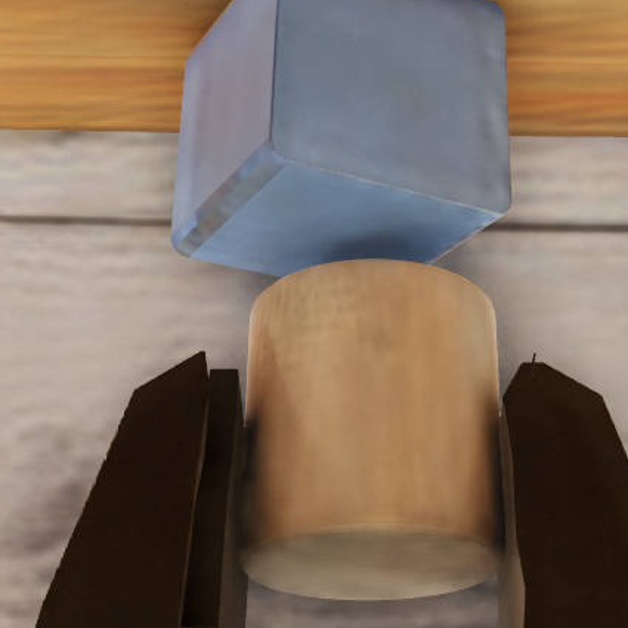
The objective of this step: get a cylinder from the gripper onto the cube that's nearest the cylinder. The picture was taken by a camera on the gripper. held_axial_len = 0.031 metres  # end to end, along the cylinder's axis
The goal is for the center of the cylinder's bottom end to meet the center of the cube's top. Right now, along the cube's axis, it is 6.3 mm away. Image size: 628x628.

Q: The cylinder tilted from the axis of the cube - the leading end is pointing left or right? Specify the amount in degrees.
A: 0.7° left
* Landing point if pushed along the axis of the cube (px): [373, 262]
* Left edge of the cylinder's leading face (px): [250, 311]
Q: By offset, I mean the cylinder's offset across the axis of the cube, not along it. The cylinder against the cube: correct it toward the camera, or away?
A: toward the camera
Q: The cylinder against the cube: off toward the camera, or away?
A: away
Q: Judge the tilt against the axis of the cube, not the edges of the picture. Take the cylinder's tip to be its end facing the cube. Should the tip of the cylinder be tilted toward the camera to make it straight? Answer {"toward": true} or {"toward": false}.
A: {"toward": true}
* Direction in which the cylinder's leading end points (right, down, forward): [-0.02, -0.86, 0.50]
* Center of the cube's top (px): [336, 236]
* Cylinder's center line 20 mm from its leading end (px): [373, 474]
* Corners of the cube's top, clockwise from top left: [170, 255], [271, 156], [512, 217], [387, 300]
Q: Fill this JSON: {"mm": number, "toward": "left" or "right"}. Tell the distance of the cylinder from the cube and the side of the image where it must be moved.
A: {"mm": 4, "toward": "left"}
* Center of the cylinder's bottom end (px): [373, 311]
